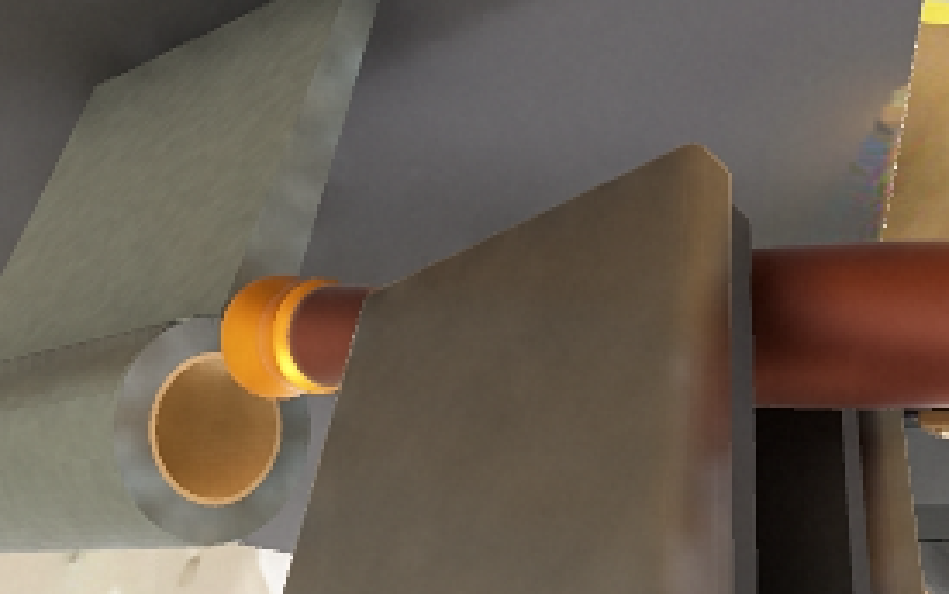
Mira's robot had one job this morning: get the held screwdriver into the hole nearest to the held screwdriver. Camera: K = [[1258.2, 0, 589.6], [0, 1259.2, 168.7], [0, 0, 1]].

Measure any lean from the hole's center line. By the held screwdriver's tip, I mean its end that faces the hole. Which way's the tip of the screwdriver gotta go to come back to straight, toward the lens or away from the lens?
Toward
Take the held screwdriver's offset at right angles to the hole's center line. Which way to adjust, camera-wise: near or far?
Near.
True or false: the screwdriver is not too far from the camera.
False
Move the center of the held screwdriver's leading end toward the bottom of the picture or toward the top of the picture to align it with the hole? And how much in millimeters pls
7.8 mm down
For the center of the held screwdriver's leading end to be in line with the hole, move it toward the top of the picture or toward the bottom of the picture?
down
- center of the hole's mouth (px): (218, 427)
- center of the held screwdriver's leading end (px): (272, 336)
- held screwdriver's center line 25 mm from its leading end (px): (430, 333)
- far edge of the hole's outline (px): (275, 416)
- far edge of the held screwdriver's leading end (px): (323, 330)
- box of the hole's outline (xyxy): [155, 358, 276, 499]
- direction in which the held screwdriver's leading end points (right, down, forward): [-0.70, 0.10, 0.70]
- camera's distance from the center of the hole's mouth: 13.0 cm
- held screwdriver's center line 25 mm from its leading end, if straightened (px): (449, 301)
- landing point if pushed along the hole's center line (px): (233, 344)
